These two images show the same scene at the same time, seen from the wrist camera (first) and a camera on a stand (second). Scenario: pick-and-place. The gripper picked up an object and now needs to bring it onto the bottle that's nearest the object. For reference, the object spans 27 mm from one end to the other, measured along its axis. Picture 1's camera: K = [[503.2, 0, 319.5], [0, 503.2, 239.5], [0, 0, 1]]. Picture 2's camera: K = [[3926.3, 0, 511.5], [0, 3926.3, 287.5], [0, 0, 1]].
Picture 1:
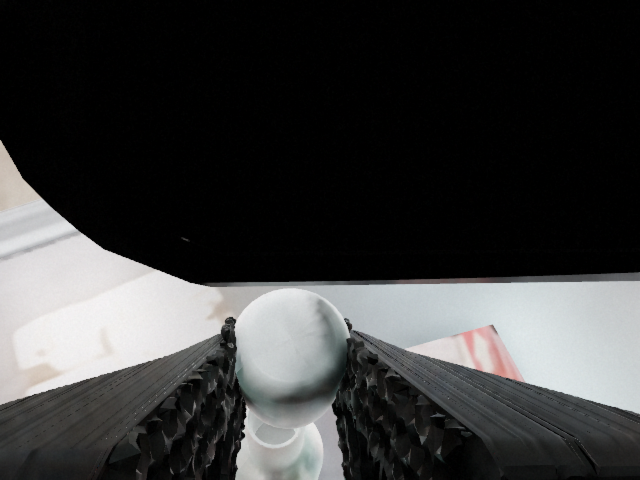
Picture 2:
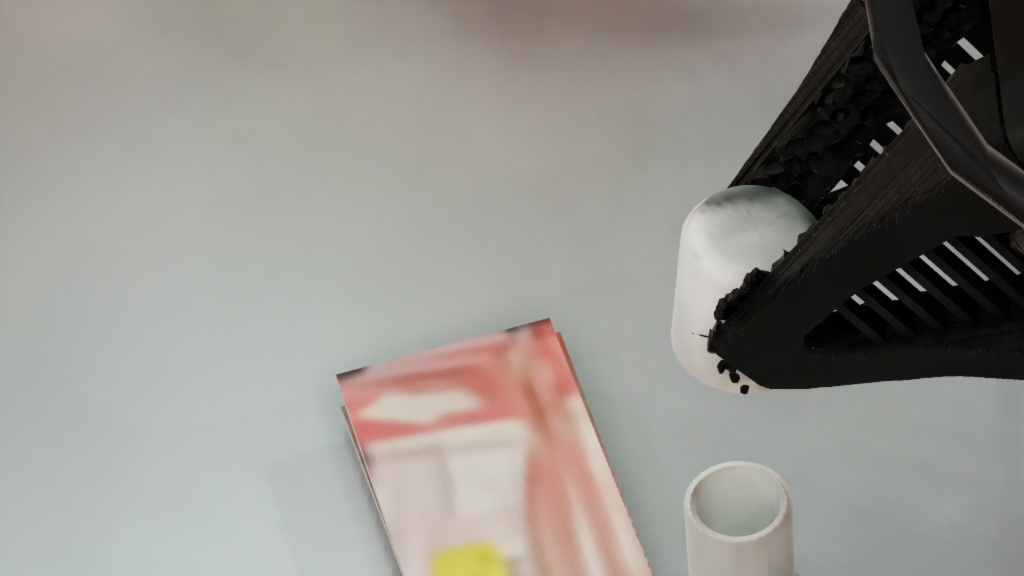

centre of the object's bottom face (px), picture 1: (289, 376)
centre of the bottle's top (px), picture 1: (275, 418)
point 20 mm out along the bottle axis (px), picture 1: (275, 396)
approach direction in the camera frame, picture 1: [-0.07, 0.59, 0.80]
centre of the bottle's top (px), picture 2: (738, 503)
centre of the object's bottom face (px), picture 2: (741, 339)
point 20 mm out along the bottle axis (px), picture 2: (734, 429)
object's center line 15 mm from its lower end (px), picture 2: (748, 279)
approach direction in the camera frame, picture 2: [0.08, 0.67, 0.74]
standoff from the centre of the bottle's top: 39.1 mm
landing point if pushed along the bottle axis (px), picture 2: (748, 487)
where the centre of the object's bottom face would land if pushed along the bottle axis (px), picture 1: (286, 425)

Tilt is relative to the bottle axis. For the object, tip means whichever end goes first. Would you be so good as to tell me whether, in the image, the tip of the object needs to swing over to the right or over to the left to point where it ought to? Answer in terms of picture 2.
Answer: It needs to swing 6° over to the right.

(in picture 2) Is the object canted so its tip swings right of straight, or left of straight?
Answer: Left

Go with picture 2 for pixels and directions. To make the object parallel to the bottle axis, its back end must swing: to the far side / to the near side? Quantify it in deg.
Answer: 1° to the far side

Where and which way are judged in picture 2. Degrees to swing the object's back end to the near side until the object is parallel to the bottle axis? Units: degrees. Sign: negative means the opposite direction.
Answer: -1

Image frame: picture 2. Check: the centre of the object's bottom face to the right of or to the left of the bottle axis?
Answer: right

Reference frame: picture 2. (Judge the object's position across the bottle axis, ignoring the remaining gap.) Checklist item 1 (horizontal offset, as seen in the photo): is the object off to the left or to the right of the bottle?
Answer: Right

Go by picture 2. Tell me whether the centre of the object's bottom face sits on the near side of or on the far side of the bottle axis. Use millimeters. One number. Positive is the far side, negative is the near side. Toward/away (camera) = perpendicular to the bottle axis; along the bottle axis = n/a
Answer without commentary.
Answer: 3.4
